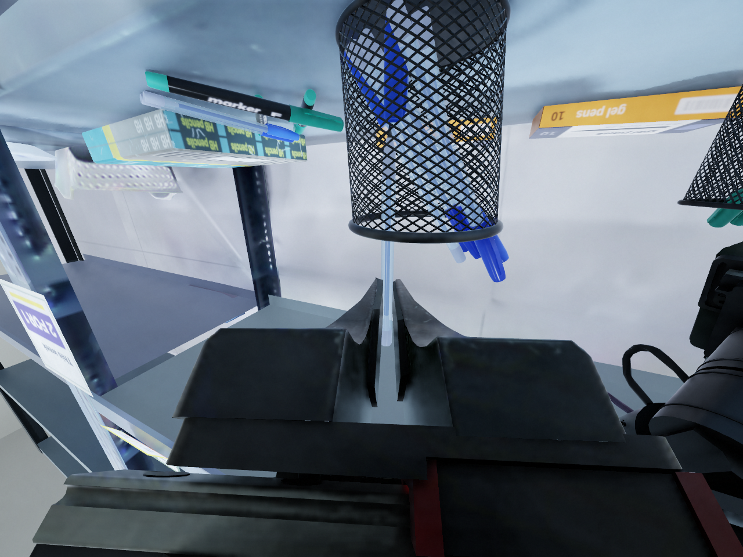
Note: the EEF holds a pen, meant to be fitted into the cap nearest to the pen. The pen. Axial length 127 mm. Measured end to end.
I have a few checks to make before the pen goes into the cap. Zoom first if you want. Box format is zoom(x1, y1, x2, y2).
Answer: zoom(340, 100, 440, 200)
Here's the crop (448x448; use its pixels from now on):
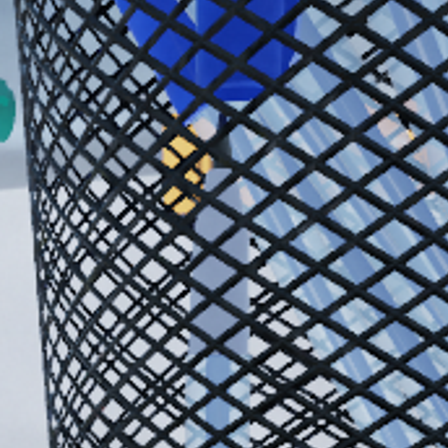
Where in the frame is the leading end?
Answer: x=222, y=108
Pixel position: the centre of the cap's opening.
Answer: x=240, y=93
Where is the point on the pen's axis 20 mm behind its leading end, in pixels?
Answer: x=219, y=308
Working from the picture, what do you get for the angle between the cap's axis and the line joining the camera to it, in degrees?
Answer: 79.6°
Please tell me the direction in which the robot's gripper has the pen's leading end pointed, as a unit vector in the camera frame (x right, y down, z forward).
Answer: [-0.01, -0.93, -0.36]
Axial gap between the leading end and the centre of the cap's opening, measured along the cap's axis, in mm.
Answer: 1.4 mm
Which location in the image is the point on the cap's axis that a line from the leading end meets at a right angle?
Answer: x=240, y=108
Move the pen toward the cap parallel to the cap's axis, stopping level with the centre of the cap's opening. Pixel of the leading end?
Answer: x=223, y=93
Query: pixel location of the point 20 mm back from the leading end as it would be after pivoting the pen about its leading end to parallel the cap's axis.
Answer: x=222, y=308
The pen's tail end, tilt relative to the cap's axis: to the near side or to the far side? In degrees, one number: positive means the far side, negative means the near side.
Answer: -0.8
